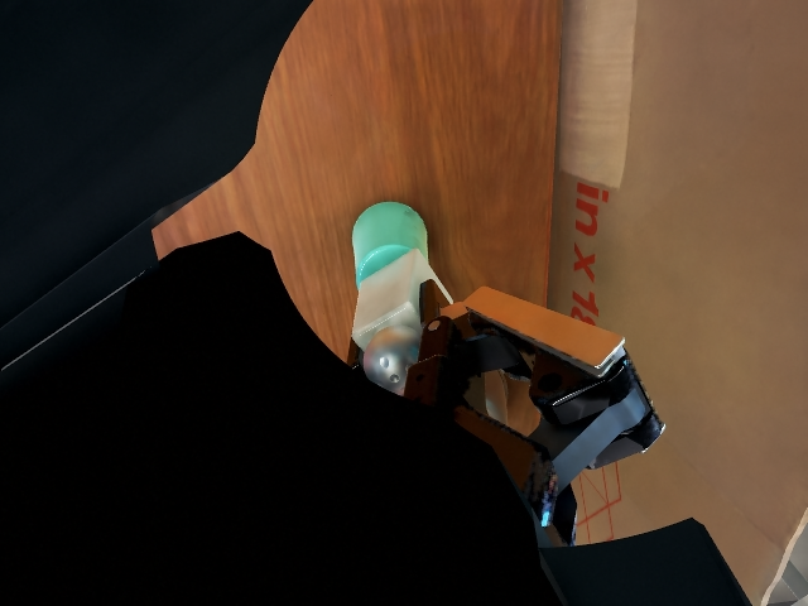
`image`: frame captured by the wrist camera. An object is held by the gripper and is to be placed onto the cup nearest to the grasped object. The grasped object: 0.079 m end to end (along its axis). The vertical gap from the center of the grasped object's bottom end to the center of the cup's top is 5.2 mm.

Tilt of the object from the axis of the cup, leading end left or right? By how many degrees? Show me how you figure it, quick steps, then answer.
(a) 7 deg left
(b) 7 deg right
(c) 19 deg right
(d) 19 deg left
Leading end at [407, 291]
50 mm back along its center line: [400, 338]
If it were straight, that would be at [414, 343]
The difference has a component of 13.7 px left
At about 2.41 px/mm, that's 13.7 / 2.41 = 5.7 mm
Its back end leans asin(5.7 / 50) = 7° that way, so its leading end points right
So: b

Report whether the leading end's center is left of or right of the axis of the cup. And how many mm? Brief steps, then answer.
Leading end at [407, 291], cup at [393, 280]
Gap along the axis ≈ 5.2 mm
Pushed straight on, it lands at [406, 287]
Its miss has a component of 12.2 px right
Scale that way ≈ 1.91 px/mm
Offset = 12.2 / 1.91 = 6.4 mm
So: 6.4 mm right

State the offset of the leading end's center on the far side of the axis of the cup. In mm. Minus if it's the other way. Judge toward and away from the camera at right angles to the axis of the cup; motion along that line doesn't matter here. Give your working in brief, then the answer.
Leading end at [407, 291], cup at [393, 280]
Gap along the axis ≈ 5.2 mm
Pushed straight on, it lands at [406, 287]
Its miss has a component of 8.0 px away from the camera
Scale that way ≈ 1.73 px/mm
Offset = 8.0 / 1.73 = 4.6 mm
So: +4.6

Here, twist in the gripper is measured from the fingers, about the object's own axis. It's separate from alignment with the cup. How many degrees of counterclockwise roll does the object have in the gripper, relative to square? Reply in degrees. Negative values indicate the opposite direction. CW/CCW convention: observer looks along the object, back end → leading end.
+1

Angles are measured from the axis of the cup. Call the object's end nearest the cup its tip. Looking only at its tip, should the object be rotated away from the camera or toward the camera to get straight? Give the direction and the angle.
Toward the camera, 3°

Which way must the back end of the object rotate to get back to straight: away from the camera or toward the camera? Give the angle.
Away from the camera, 3°
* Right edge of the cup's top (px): [429, 276]
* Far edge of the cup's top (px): [397, 312]
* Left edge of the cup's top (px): [356, 285]
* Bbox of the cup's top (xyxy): [357, 246, 429, 312]
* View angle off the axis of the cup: 24 deg
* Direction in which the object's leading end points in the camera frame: [0.06, -0.41, 0.91]
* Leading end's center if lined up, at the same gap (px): [393, 284]
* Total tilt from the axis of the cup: 7 deg
